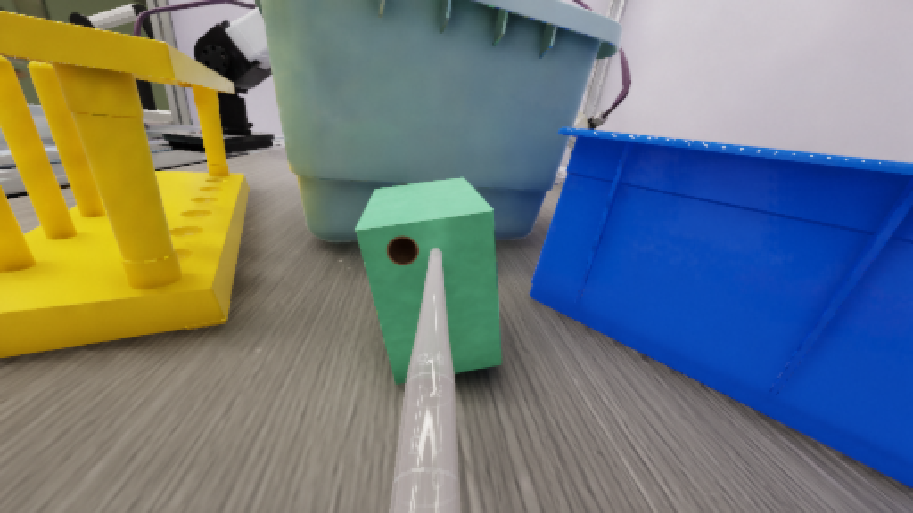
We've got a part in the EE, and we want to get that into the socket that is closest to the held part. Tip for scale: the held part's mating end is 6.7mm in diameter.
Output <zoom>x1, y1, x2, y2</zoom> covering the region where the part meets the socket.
<zoom>350, 200, 530, 380</zoom>
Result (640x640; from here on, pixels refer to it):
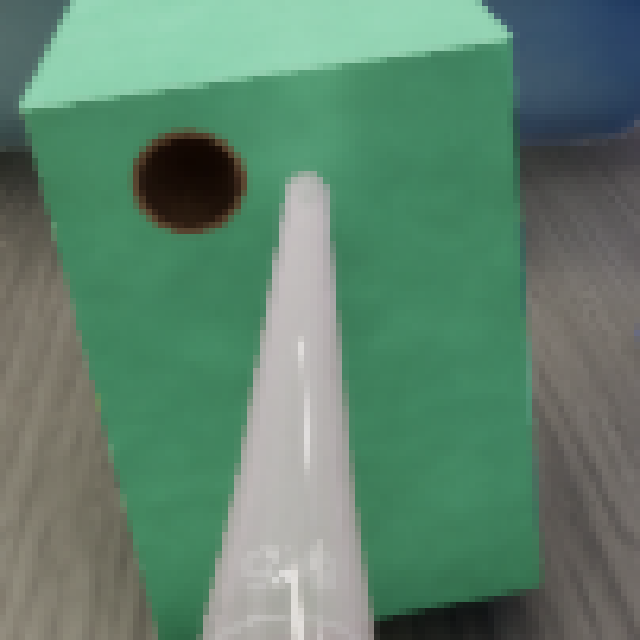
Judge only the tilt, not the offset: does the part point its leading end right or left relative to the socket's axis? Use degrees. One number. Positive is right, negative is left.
6
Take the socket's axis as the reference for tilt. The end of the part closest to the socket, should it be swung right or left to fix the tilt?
It should be swung left.
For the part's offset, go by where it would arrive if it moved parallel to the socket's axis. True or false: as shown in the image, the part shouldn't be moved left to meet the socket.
False
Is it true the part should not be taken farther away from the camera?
Yes
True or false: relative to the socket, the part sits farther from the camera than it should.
True
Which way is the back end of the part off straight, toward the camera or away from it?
Away from the camera, by 3°.
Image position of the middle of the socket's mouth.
[189, 183]
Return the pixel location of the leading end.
[306, 191]
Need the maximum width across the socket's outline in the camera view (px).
101
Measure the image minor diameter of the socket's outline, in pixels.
91
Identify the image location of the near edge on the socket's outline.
[184, 136]
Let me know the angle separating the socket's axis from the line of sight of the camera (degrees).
23
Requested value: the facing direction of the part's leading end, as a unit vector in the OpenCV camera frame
[-0.04, -0.46, 0.89]
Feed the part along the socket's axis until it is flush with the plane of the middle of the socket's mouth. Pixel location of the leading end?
[305, 186]
